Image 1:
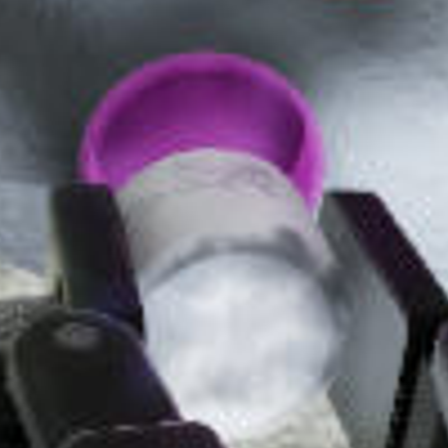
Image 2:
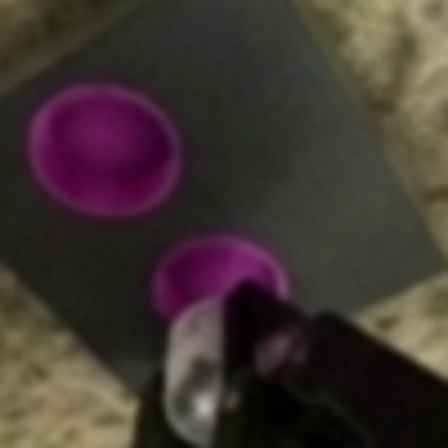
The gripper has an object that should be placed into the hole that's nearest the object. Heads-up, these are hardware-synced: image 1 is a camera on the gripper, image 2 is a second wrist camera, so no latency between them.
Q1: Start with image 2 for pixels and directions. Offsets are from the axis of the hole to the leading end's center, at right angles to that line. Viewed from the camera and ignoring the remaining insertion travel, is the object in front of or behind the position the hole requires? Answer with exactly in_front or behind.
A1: behind
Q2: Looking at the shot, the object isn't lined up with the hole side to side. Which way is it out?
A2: Right
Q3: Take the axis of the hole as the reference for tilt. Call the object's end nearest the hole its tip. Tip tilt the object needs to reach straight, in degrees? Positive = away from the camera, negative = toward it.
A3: -5°
